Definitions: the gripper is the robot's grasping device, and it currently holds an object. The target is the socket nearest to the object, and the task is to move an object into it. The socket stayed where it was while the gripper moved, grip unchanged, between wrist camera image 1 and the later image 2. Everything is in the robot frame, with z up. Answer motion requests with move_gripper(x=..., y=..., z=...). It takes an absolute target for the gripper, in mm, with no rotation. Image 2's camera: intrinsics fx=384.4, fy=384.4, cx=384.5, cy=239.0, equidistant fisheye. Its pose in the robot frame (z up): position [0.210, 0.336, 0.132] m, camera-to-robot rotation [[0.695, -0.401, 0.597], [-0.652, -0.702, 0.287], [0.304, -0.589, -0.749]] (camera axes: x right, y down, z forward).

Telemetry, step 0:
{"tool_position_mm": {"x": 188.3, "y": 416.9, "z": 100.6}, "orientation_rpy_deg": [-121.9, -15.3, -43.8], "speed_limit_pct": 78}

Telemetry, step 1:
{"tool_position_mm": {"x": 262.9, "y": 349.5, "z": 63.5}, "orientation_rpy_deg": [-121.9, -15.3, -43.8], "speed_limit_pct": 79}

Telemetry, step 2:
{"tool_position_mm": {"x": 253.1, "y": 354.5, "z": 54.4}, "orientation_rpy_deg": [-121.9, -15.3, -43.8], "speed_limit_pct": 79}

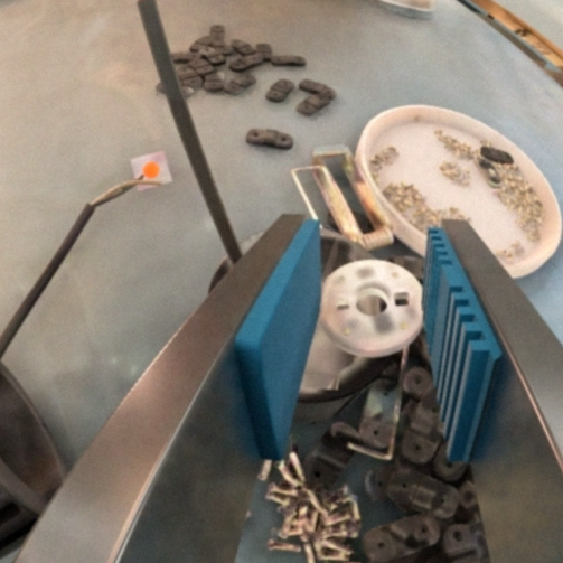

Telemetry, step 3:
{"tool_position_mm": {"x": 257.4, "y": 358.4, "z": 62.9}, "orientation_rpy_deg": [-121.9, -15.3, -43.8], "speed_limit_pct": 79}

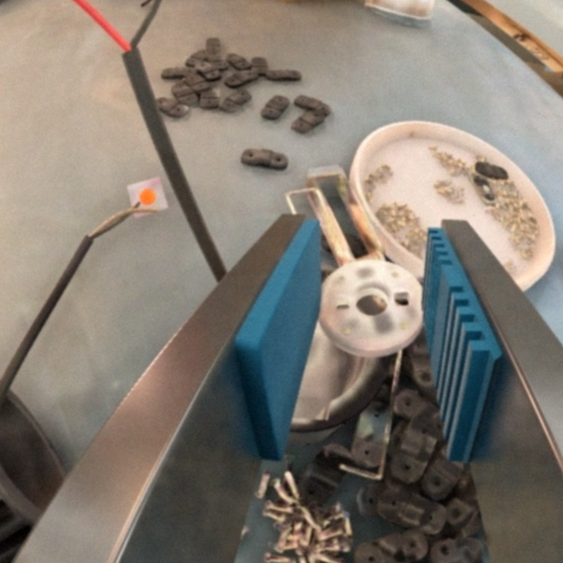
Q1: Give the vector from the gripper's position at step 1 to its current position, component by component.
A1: {"x": -5.5, "y": 8.9, "z": -0.6}
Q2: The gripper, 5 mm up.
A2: move_gripper(x=257.4, y=358.4, z=67.9)
